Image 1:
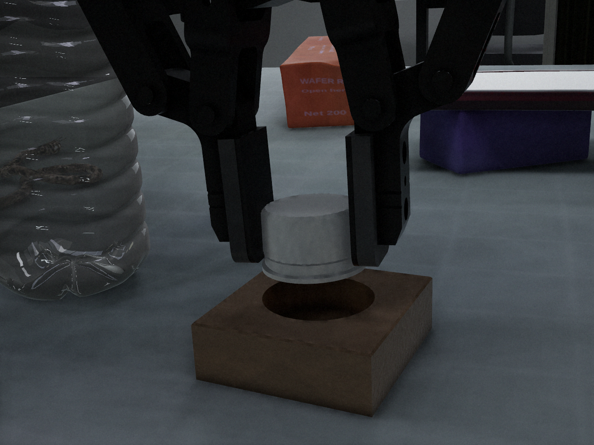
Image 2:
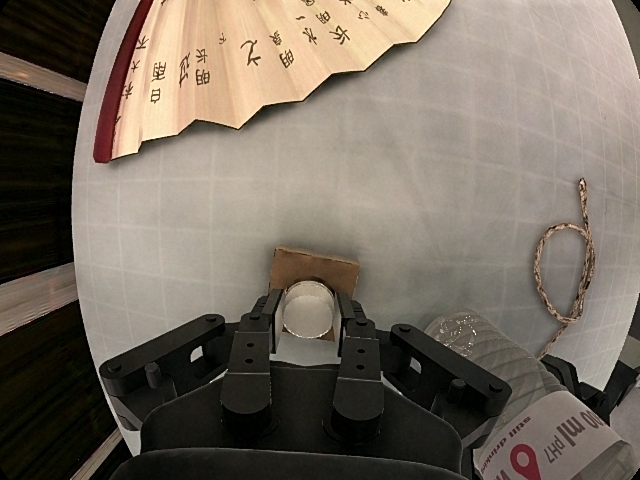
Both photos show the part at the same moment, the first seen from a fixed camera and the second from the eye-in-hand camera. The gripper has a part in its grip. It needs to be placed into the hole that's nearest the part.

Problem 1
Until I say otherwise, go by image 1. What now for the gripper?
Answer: Swing the part's back end 2° right, pivoting on its leading end. Shift the part 1.5 mm farther from the camera. Then guide it straight in.
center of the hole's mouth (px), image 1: (318, 296)
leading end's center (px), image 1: (314, 264)
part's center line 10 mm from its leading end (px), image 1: (312, 232)
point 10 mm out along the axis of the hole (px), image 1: (317, 265)
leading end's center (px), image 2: (309, 305)
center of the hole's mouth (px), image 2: (310, 301)
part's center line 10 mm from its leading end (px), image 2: (308, 311)
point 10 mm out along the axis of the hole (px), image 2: (308, 307)
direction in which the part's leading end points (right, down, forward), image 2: [-0.01, -0.15, 0.99]
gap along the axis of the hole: 10.9 mm
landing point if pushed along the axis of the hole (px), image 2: (310, 299)
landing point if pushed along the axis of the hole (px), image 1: (315, 298)
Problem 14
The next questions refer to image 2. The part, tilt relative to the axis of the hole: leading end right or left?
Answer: left
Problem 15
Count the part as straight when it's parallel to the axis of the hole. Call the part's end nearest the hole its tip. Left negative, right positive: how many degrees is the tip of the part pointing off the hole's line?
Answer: -2°
